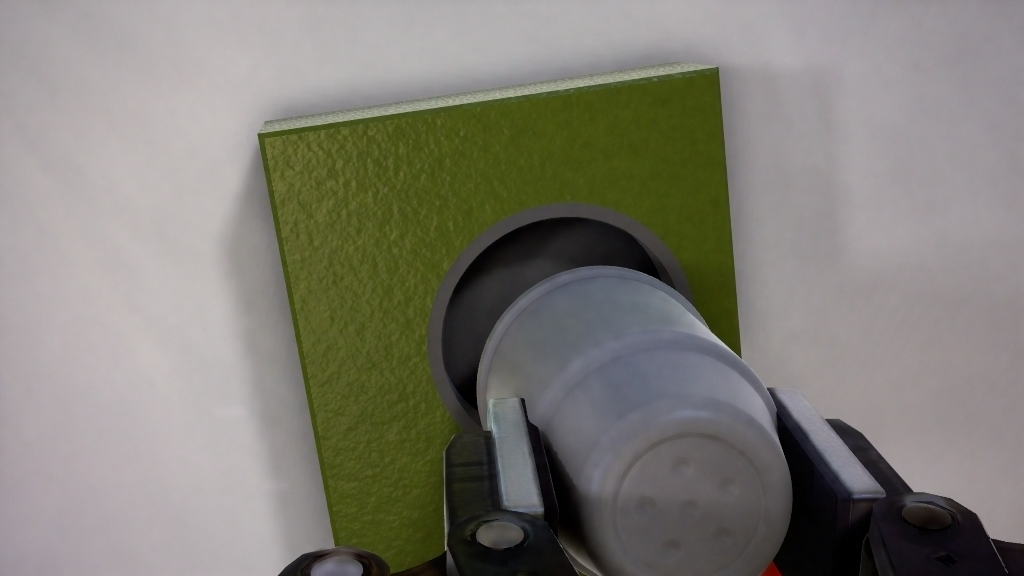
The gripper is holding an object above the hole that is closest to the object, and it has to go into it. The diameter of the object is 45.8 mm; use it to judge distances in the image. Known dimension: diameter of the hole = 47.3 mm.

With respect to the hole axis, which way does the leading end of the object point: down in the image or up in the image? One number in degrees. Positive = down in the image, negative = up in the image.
6
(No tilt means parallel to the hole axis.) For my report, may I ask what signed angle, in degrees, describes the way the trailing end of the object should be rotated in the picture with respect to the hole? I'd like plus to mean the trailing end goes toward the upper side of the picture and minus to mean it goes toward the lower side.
-6°
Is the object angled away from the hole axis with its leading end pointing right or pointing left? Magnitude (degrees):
Right, 4°
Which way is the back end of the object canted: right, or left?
It's canted left.
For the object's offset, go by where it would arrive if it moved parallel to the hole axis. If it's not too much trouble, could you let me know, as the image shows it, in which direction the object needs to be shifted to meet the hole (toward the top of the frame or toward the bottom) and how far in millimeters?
Toward the top of the frame, 7 mm
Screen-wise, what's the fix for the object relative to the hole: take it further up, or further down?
Take it further up on the screen.
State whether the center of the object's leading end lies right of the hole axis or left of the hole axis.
Right
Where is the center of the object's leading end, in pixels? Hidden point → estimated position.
(597, 385)
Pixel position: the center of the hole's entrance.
(564, 338)
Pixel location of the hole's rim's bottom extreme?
(562, 453)
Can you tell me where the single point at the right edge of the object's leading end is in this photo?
(717, 381)
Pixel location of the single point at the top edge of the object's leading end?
(597, 264)
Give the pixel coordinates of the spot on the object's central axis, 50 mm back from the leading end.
(654, 461)
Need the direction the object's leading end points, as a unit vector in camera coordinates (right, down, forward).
[-0.08, -0.13, 0.99]
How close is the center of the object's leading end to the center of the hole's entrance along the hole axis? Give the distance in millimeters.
7 mm
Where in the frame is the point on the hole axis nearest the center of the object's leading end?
(572, 349)
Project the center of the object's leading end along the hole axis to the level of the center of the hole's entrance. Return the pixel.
(588, 373)
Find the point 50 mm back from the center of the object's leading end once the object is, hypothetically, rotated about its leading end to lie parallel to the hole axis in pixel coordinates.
(678, 496)
